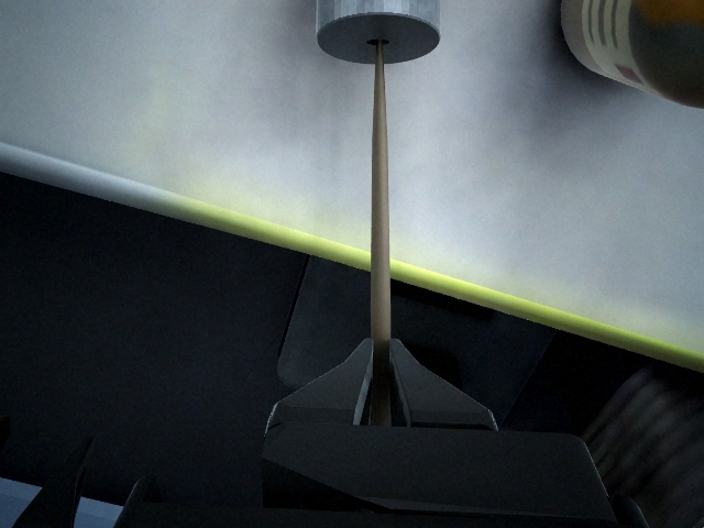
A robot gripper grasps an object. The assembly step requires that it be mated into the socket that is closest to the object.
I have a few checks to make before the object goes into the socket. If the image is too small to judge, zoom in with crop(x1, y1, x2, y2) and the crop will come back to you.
crop(340, 10, 460, 130)
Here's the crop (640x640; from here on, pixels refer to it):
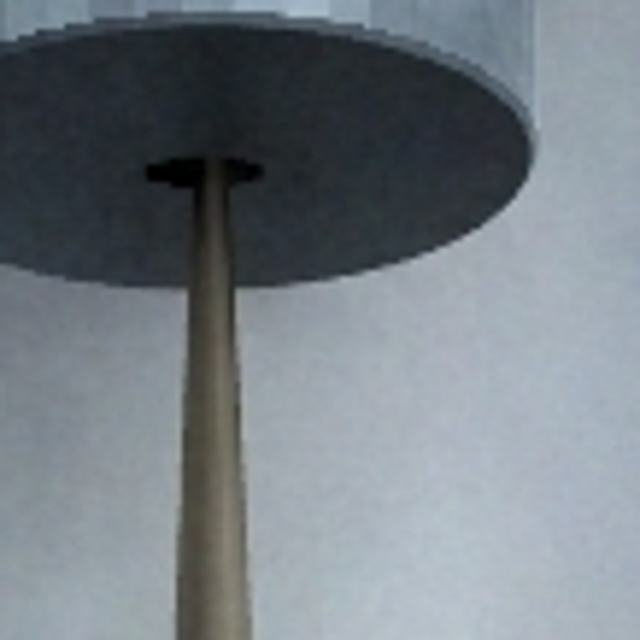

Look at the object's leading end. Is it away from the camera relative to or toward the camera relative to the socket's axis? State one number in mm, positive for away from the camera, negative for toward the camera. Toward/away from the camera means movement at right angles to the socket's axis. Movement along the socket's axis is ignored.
-2.9

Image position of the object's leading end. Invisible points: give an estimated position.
x=210, y=163

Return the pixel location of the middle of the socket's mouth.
x=204, y=172

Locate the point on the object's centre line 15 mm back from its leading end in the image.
x=211, y=396

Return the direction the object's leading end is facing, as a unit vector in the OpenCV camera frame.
[-0.01, -1.00, -0.09]

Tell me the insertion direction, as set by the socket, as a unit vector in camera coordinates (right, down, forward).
[0.01, -1.00, 0.00]

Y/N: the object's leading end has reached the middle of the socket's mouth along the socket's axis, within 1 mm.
Yes

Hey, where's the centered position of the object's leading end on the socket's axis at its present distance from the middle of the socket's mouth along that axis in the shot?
x=203, y=181

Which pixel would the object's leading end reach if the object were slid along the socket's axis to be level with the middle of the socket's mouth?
x=210, y=154

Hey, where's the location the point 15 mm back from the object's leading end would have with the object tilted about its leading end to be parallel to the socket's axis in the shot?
x=208, y=390

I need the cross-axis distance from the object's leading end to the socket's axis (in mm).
2.9 mm
